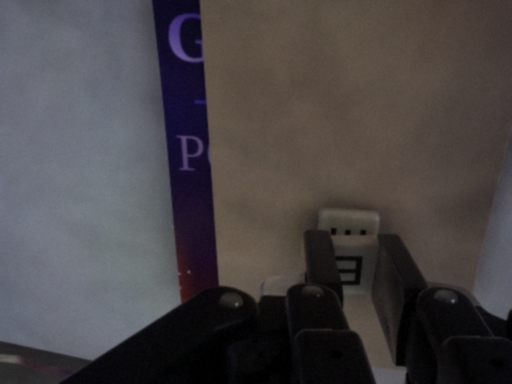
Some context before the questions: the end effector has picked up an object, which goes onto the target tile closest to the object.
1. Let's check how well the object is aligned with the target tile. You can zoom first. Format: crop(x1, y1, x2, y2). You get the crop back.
crop(290, 180, 430, 320)
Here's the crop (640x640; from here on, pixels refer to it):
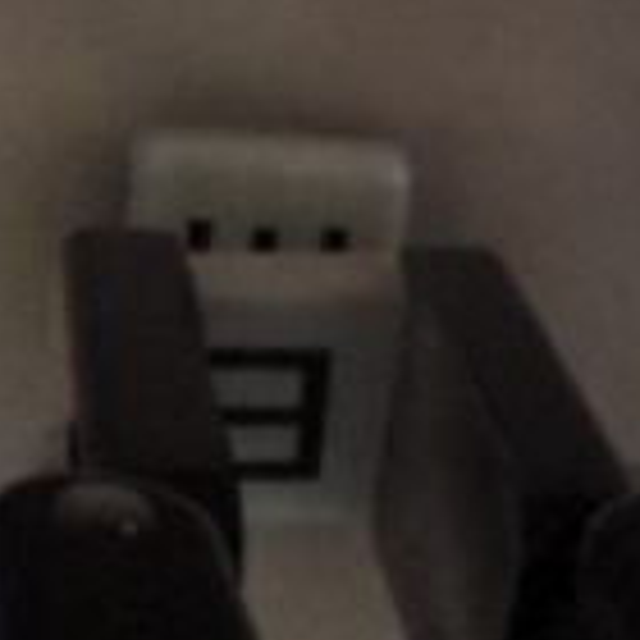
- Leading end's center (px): [256, 366]
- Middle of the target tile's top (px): [262, 274]
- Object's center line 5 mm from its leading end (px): [264, 413]
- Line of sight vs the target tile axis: 35°
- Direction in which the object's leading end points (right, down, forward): [0.02, -0.52, 0.86]
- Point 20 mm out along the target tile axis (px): [253, 451]
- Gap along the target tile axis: 11.4 mm
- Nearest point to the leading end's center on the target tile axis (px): [257, 371]
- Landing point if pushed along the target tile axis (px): [261, 269]
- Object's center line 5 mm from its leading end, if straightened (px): [254, 412]
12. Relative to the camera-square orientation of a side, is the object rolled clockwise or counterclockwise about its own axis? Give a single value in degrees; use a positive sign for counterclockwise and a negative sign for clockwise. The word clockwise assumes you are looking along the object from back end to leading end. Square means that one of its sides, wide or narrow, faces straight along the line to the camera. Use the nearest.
-12
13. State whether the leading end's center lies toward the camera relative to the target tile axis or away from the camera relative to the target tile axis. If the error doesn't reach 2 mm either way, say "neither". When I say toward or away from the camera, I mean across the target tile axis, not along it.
neither
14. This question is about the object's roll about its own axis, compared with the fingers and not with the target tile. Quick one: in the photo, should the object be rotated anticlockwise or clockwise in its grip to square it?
It should be rotated clockwise in its grip.
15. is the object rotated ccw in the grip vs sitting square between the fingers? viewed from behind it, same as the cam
yes
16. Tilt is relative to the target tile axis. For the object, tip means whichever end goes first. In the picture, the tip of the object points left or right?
left
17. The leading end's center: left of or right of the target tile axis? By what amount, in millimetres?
0.1 mm left
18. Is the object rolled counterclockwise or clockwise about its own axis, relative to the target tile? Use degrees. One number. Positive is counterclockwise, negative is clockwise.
0
